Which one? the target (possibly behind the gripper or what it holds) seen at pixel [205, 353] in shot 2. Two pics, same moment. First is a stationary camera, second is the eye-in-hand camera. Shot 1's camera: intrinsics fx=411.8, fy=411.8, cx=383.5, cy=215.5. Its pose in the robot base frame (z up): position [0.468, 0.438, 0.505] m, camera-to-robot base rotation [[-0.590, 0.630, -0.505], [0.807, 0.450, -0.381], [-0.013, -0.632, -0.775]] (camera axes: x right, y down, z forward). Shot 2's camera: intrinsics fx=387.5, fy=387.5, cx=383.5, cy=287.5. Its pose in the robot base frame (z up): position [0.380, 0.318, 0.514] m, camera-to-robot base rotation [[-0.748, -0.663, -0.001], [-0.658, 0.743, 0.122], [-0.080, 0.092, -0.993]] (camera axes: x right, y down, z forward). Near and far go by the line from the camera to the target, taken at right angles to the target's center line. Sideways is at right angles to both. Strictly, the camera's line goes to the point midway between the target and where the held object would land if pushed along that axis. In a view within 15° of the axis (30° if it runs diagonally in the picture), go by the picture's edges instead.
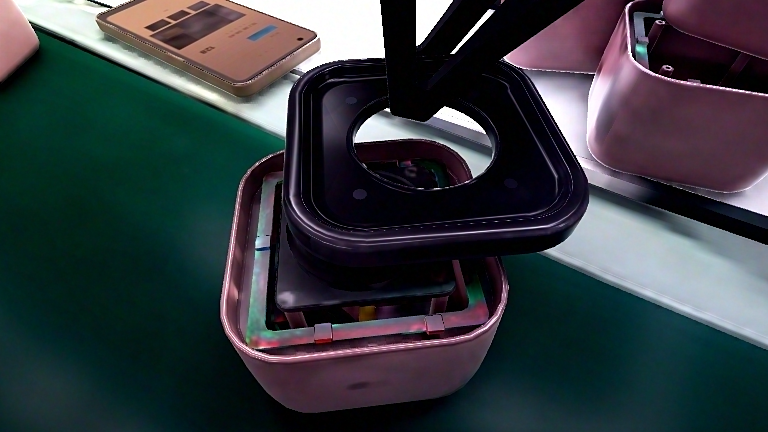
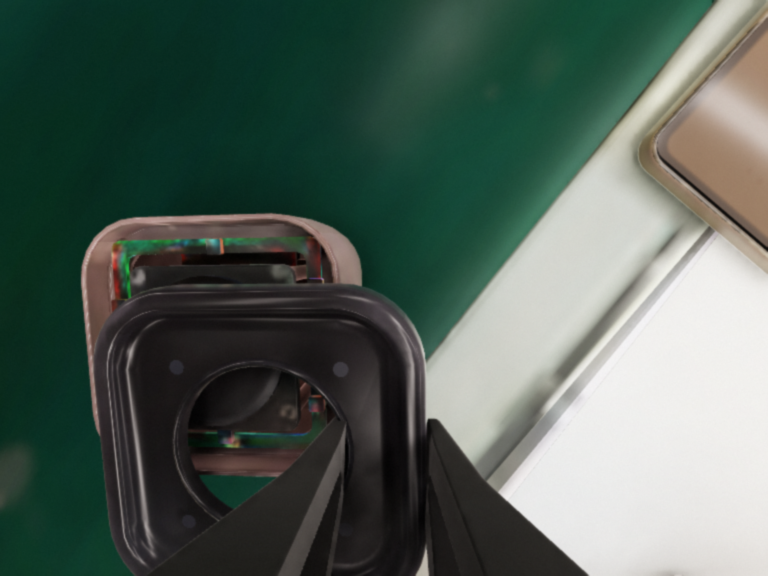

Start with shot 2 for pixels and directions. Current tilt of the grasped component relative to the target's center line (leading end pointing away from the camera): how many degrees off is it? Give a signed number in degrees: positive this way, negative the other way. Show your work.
Leading end at (267, 440)
10 mm back along its center line: (252, 459)
If it were straight, that would be at (253, 459)
The difference has a component of 0.8 px further from the camera
At about 3.6 px/mm, that's 0.8 / 3.6 = 0.2 mm
Its tail end leans asin(0.2 / 10) = 1° that way, so its leading end points nearer to the camera
Answer: -1

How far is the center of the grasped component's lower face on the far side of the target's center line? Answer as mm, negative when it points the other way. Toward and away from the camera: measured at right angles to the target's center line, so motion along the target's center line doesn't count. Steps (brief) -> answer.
Shot 2: leading end at (267, 440), target at (205, 353)
Shot 1: leading end at (422, 148), target at (360, 218)
Let g be the gap along the axis, d the offset away from shot 2's camera, and s the offset downward in shot 2
s ≈ 31.3 mm
In shot 2 it looks -3.9 mm out along the axis: 0.54 g + 0.82 d - 0.19 s = -3.9
In shot 1 it looks 21.6 mm out along the axis: 0.63 g - 0.61 d + 0.48 s = 21.6
Solving: g = 7.8 mm, d = -2.7 mm
Answer: -2.7

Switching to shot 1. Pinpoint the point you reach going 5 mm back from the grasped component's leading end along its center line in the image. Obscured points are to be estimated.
(423, 137)

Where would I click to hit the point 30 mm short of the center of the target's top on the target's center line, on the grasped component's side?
(353, 146)

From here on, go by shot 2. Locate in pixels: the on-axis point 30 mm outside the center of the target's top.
(134, 387)

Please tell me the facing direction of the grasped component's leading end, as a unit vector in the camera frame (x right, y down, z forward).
[0.09, -0.11, 0.99]

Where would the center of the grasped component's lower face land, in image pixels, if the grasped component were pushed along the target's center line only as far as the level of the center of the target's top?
(277, 427)

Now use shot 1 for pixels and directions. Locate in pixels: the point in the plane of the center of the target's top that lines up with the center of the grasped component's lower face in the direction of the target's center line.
(421, 165)
